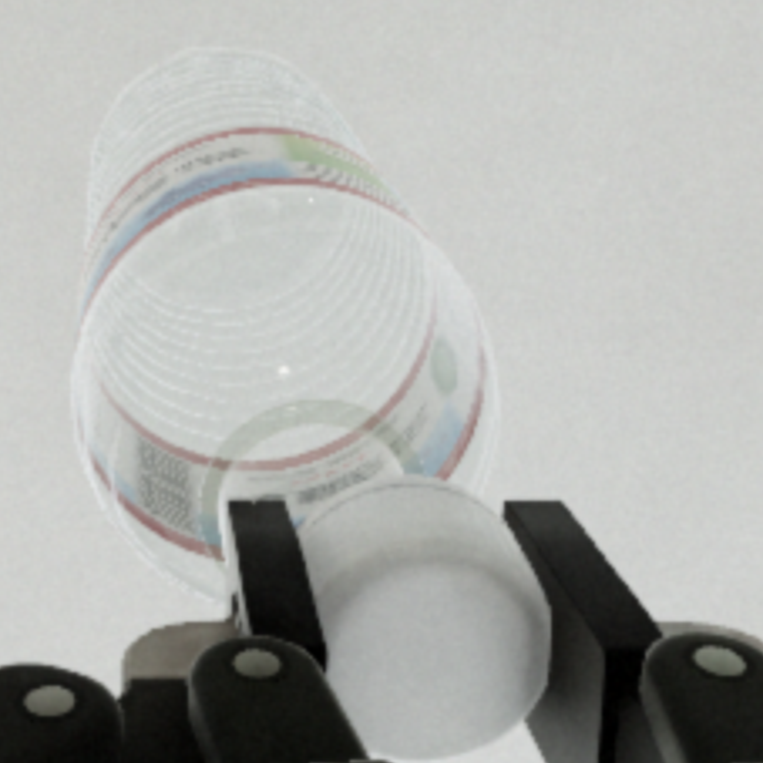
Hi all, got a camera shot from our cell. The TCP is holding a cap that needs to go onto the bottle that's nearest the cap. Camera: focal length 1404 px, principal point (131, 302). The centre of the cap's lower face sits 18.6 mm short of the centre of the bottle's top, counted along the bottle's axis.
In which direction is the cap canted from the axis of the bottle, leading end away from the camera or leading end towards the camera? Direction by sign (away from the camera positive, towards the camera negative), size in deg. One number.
3
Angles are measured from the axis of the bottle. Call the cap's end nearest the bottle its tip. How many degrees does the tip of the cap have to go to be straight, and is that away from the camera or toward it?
3°, toward the camera
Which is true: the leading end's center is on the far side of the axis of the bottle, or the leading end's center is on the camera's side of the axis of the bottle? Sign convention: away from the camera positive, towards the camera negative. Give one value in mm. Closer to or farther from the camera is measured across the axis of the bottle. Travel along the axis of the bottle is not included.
3
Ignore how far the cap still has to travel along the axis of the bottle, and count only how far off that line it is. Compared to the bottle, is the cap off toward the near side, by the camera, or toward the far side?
Toward the far side, 3 mm.
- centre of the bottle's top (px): (314, 510)
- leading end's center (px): (399, 587)
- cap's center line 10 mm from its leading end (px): (416, 632)
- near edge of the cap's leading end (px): (365, 480)
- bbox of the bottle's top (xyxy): [200, 403, 429, 611]
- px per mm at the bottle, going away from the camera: 6.9
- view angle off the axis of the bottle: 29 deg
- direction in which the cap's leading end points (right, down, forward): [0.00, -0.29, 0.96]
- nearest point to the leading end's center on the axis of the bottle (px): (336, 586)
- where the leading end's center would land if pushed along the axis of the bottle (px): (371, 511)
